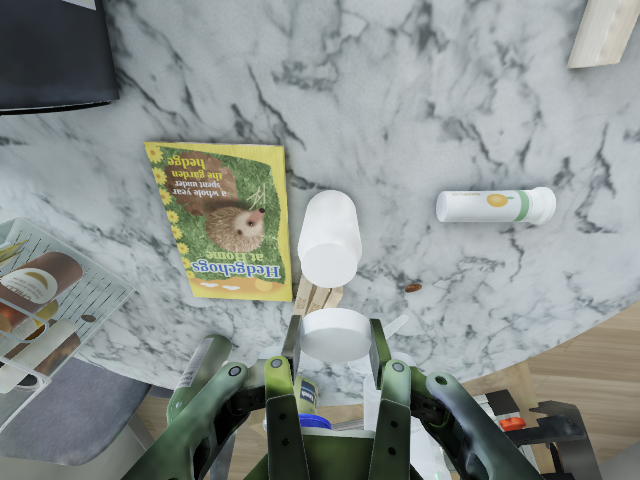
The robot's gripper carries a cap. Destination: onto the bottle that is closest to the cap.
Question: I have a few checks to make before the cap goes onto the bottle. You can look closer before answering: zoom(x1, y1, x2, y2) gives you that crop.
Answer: zoom(230, 220, 390, 380)
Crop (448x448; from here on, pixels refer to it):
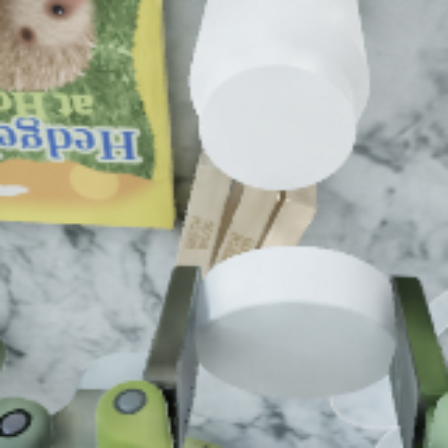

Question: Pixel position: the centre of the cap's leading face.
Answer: (295, 301)

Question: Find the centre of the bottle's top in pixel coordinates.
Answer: (277, 131)

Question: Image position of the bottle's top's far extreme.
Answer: (276, 190)

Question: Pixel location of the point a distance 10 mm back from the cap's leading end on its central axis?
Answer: (295, 342)

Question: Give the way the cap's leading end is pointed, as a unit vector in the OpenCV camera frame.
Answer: [0.05, -0.66, 0.75]

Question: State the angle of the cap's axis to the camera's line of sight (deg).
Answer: 61

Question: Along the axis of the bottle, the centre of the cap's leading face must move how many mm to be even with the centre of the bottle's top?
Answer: 33.7 mm

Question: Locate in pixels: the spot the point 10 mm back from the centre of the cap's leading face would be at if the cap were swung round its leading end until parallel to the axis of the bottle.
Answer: (295, 338)

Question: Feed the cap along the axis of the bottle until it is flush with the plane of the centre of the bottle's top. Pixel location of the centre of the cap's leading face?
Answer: (295, 203)

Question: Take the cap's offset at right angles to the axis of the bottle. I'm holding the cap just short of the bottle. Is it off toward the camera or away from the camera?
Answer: It's off away from the camera.

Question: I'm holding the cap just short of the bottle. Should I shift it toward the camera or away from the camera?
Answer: I should shift it toward the camera.

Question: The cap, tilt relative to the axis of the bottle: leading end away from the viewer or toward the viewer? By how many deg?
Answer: 10° toward

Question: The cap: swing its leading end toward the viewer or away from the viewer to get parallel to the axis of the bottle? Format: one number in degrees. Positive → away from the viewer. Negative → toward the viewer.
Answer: +10
